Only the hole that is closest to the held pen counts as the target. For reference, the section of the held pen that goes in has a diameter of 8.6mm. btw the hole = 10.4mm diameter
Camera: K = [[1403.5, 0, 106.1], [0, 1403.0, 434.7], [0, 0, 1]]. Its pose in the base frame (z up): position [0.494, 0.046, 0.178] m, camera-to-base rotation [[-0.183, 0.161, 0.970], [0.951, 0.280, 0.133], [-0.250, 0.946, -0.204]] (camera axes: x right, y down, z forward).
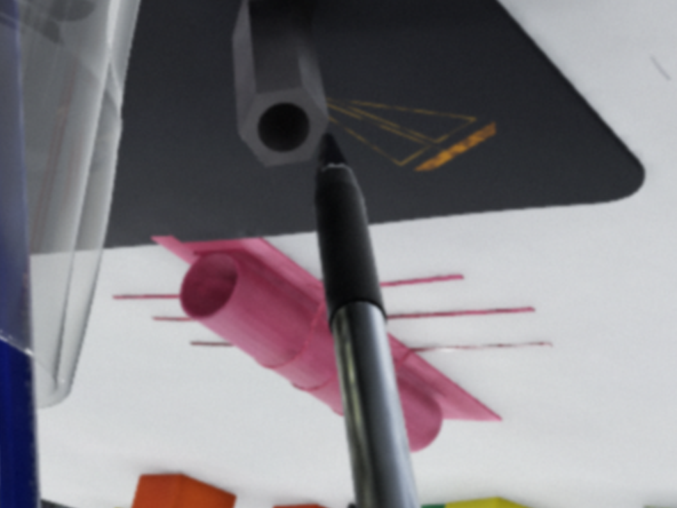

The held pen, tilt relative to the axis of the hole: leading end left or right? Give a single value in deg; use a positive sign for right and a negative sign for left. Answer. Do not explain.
+1
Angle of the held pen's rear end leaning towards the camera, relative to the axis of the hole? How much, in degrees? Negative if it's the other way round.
-1
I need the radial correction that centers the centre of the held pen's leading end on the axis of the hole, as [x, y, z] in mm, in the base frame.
[4.9, -5.2, 4.7]
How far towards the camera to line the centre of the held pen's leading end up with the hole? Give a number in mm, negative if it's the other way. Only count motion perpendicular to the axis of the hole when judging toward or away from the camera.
-3
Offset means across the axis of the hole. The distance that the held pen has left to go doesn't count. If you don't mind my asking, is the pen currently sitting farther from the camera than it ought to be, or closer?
closer
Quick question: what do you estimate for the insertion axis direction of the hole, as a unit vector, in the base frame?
[0.69, 0.00, -0.72]
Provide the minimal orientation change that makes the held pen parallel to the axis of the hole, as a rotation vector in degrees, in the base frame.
[0, -1, 0]
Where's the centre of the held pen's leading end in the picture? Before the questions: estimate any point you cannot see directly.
(327, 138)
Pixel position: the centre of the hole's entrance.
(283, 127)
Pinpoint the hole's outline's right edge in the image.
(309, 122)
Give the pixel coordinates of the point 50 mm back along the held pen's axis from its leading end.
(348, 265)
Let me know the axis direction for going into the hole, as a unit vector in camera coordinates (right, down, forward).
[0.05, -0.57, 0.82]
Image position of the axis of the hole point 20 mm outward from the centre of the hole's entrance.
(289, 168)
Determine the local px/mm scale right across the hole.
5.0
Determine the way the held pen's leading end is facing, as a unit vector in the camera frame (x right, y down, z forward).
[0.06, -0.58, 0.81]
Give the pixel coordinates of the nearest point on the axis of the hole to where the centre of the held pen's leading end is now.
(288, 161)
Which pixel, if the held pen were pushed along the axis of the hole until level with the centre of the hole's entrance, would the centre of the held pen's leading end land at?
(321, 105)
